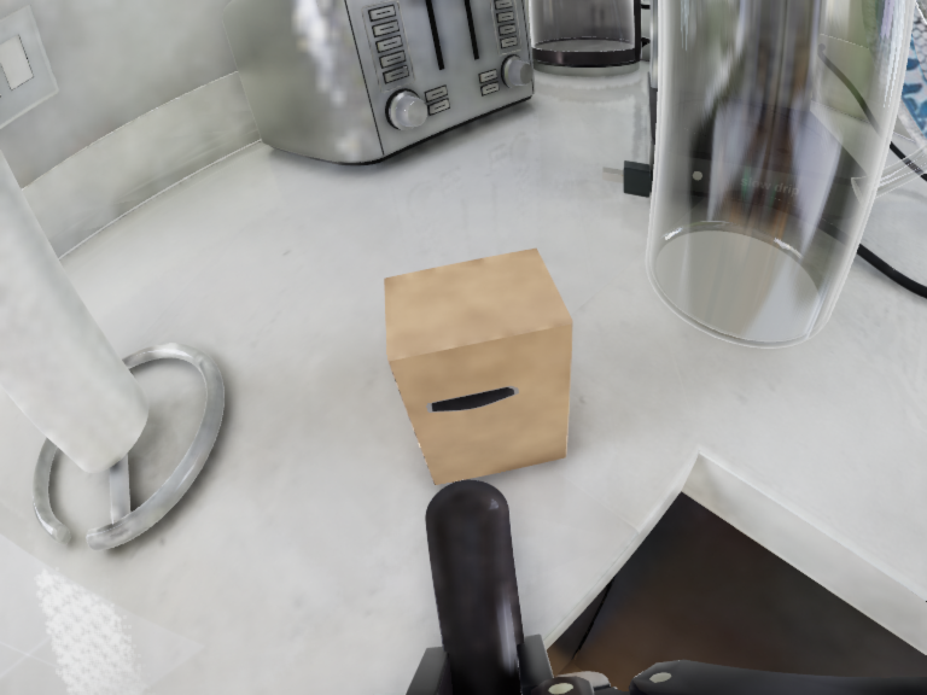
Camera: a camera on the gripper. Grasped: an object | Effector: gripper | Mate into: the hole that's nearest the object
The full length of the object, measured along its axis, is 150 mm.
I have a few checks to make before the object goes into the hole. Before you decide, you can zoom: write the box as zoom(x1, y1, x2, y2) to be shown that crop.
zoom(200, 185, 710, 695)
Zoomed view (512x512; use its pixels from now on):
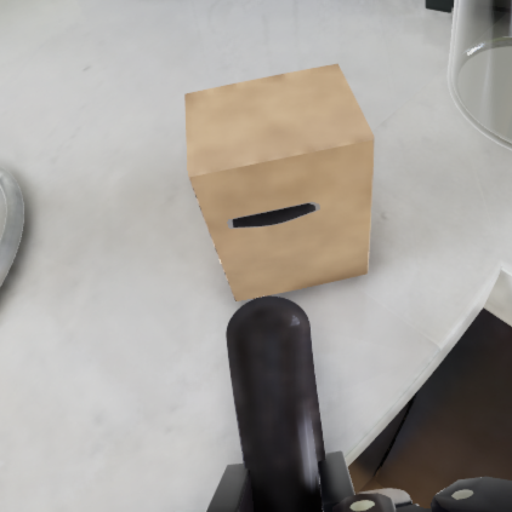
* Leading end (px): (263, 298)
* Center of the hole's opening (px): (274, 217)
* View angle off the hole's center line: 51°
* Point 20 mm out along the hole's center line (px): (285, 271)
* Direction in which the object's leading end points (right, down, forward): [-0.13, -0.75, 0.65]
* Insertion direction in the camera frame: [-0.15, -0.68, 0.72]
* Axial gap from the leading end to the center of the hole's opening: 18.7 mm
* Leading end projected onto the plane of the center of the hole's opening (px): (255, 250)
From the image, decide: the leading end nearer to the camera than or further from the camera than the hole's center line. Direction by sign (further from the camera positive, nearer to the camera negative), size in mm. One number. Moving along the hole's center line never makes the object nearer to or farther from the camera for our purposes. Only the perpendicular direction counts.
15.0
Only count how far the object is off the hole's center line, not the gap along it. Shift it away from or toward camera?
Toward
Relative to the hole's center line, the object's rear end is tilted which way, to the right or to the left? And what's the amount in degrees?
1° left
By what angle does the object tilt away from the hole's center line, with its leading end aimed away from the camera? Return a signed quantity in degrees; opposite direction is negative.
-6
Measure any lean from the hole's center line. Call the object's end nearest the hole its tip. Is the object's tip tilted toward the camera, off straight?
Yes.
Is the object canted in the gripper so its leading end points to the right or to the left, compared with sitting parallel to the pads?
Left
